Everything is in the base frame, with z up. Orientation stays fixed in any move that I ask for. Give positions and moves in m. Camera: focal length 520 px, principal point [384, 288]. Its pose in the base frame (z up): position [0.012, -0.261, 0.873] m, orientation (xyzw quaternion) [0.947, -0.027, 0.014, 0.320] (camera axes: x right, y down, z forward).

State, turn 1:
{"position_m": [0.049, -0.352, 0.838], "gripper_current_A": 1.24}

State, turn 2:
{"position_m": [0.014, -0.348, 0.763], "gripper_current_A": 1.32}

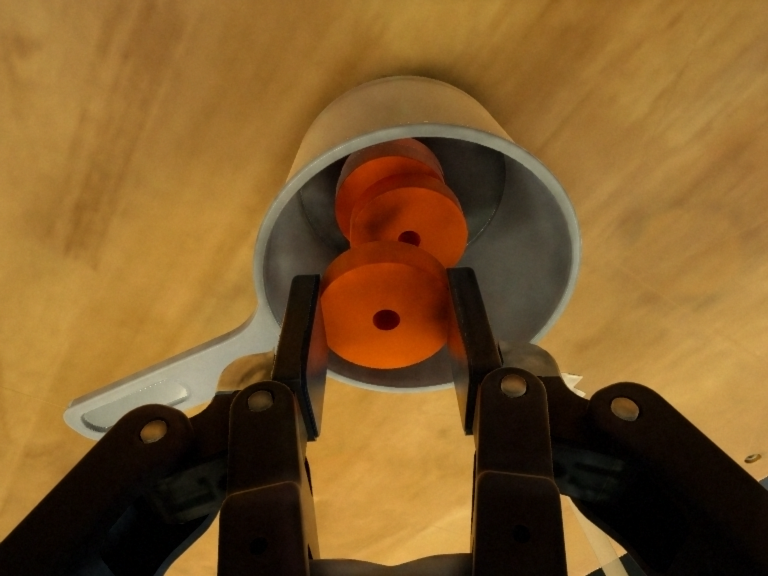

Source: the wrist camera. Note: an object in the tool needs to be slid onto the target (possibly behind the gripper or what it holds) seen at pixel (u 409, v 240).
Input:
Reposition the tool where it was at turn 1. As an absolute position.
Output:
[0.049, -0.352, 0.838]

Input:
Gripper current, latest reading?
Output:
1.32 A

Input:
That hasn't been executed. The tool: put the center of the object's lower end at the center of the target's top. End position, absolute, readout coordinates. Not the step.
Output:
[0.022, -0.346, 0.738]
